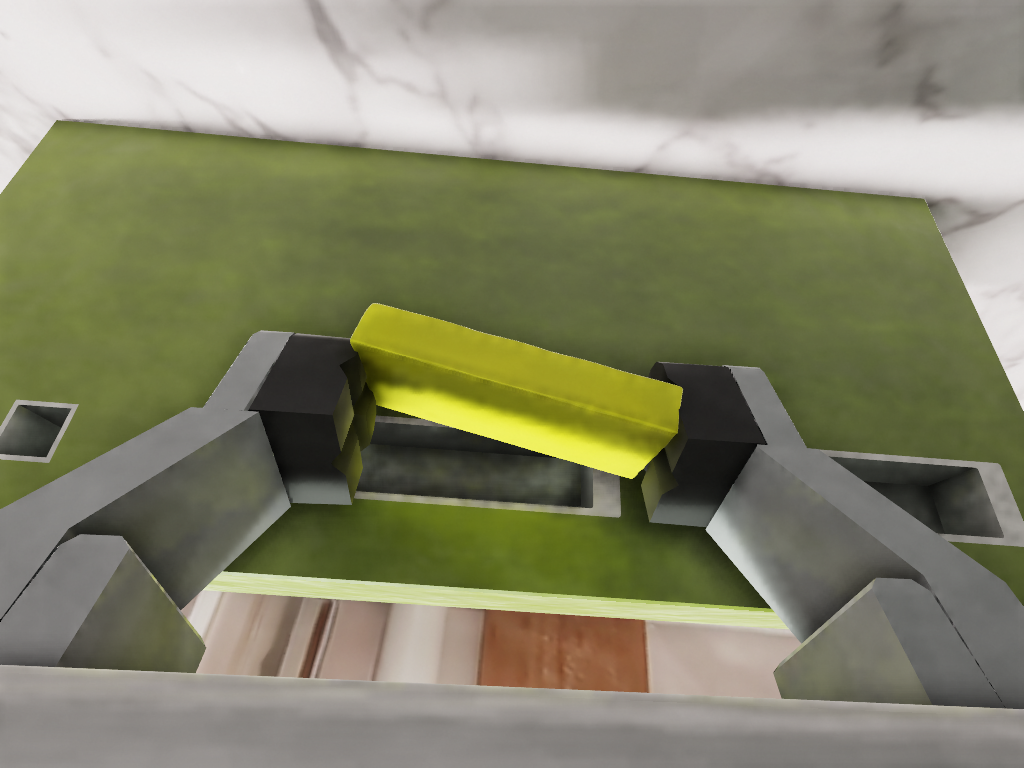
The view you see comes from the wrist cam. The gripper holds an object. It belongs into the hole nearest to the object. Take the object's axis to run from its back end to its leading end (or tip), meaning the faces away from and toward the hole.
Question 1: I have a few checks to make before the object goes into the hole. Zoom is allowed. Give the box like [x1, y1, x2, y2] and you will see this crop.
[120, 60, 750, 690]
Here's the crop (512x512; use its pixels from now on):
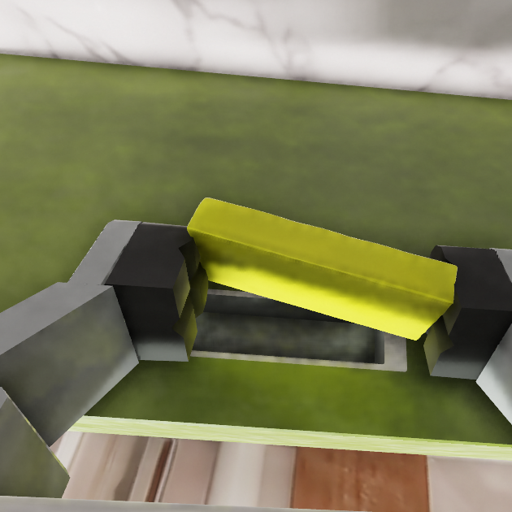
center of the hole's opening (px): (271, 326)
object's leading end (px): (314, 294)
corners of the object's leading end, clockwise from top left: (219, 251), (422, 309), (417, 341), (205, 280)
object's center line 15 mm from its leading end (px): (320, 259)
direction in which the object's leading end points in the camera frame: [-0.07, 0.46, 0.88]
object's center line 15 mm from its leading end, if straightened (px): (319, 258)
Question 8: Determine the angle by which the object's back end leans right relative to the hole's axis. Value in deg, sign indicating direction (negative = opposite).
+1
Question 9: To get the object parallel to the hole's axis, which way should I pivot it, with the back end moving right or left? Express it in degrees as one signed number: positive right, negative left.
-1
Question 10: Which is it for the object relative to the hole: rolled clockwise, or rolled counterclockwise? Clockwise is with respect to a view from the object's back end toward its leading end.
clockwise
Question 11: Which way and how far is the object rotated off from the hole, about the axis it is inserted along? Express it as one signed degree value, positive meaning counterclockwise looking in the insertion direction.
-12°
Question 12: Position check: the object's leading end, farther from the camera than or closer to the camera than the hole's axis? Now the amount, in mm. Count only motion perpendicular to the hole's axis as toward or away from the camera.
farther, 3 mm
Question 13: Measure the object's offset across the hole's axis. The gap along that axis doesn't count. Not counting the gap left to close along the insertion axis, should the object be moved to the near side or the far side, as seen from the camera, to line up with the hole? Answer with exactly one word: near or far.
near
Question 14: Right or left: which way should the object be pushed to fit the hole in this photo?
It should be pushed to the left.
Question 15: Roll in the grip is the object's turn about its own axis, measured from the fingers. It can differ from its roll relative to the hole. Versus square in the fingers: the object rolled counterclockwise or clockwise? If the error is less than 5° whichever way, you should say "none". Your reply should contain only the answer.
clockwise
